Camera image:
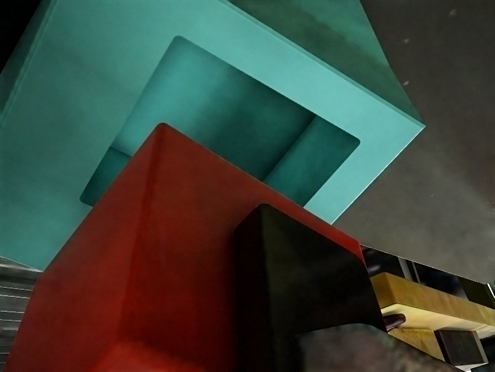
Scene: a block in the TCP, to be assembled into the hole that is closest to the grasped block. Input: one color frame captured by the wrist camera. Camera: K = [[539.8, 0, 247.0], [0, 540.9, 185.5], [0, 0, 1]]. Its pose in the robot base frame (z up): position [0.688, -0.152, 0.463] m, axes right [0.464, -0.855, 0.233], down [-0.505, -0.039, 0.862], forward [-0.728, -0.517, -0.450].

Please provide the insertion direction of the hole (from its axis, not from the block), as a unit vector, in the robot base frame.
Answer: [-0.30, -0.34, -0.89]

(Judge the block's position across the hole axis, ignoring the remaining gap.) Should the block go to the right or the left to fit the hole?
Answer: It should go to the right.

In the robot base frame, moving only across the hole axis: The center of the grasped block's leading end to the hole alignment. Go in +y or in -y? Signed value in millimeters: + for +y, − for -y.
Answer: -2.5

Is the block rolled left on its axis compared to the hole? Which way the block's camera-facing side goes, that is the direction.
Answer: no

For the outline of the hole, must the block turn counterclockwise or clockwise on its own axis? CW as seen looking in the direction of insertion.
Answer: counterclockwise

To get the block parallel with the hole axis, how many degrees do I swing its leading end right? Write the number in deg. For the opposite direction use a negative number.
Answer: -0.9

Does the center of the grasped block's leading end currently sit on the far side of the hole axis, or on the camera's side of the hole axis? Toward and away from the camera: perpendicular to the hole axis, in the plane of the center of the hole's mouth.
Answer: far side
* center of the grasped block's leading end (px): [195, 260]
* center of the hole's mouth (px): [216, 171]
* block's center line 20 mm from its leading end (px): [191, 345]
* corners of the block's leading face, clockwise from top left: [161, 117], [361, 240], [219, 359], [35, 280]
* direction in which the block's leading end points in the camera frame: [-0.04, -0.60, 0.80]

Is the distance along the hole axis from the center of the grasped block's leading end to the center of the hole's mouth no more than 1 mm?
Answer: no
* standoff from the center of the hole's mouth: 24.2 mm
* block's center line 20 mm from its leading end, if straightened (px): [193, 345]
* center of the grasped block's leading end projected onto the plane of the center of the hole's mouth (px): [198, 186]
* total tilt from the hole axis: 1.0°
